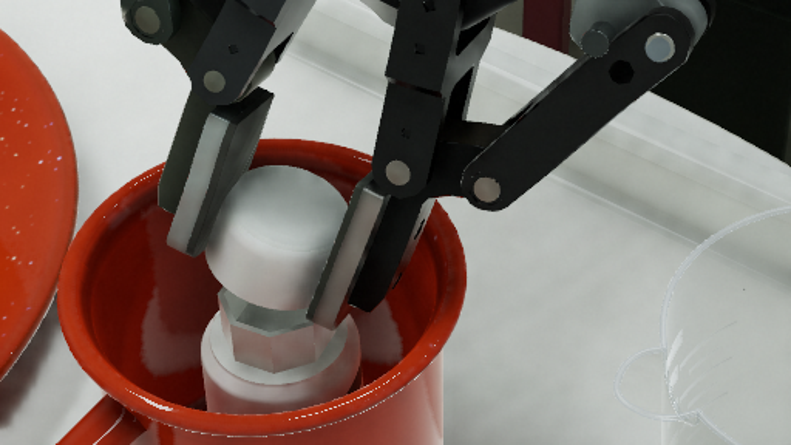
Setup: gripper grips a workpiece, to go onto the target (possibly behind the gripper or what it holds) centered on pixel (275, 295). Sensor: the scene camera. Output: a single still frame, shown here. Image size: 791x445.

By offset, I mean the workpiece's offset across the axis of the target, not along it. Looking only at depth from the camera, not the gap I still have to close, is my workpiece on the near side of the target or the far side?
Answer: It's on the far side.

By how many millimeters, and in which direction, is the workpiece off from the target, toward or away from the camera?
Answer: 1.4 mm away from the camera

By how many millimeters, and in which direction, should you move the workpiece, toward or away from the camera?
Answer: 1.4 mm toward the camera

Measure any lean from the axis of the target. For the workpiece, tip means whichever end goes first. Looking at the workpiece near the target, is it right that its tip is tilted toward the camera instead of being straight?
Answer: No

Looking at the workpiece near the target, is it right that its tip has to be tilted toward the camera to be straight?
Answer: Yes

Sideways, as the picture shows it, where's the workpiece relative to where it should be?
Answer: Too far right

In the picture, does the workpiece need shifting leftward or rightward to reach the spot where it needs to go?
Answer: It needs shifting leftward.

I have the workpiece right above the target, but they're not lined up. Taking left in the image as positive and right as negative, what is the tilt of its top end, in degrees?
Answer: -16°
